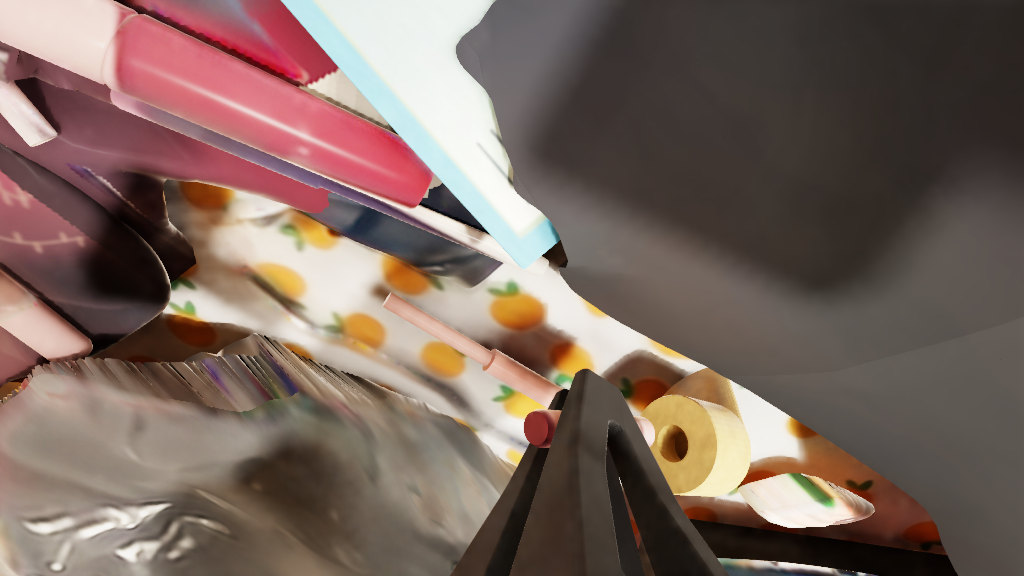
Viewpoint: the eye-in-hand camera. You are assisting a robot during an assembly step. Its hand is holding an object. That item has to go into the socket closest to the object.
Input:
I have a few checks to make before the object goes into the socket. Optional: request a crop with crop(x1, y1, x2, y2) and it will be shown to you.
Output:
crop(620, 390, 730, 500)
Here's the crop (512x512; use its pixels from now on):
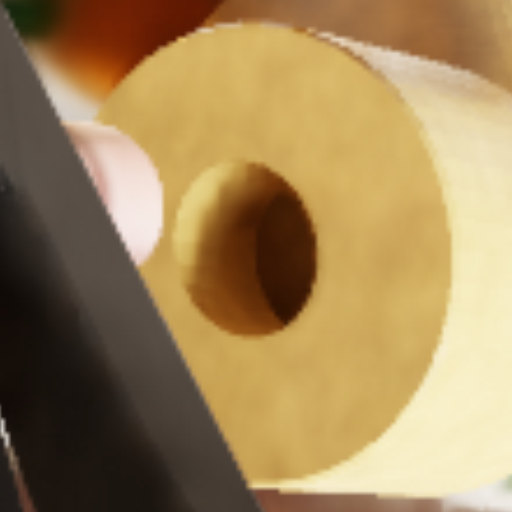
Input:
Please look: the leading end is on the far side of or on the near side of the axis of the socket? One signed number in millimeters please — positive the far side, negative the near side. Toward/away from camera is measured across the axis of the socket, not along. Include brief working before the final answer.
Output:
Leading end at (102, 199), socket at (244, 248)
Gap along the axis ≈ 20.1 mm
Pushed straight in, it lands at (279, 228)
Its miss has a component of 33.0 px to the near side
Scale that way ≈ 13.45 px/mm
Offset = 33.0 / 13.45 = 2.5 mm
Answer: -2.5
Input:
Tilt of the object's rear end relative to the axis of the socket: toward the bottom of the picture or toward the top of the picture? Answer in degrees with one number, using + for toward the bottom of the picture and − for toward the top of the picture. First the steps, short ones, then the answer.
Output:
Leading end at (102, 199)
10 mm back along its center line: (10, 194)
If it were straight, that would be at (3, 182)
The difference has a component of 10.9 px toward the bottom of the picture
At about 17.41 px/mm, that's 10.9 / 17.41 = 0.6 mm
Its rear end leans asin(0.6 / 10) = 3° that way, so its leading end points toward the top of the picture
Answer: 3
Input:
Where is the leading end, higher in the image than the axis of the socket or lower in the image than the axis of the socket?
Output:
higher
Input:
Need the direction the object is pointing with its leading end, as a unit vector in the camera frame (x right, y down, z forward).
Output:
[0.70, 0.20, 0.69]
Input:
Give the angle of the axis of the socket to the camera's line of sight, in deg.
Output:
32
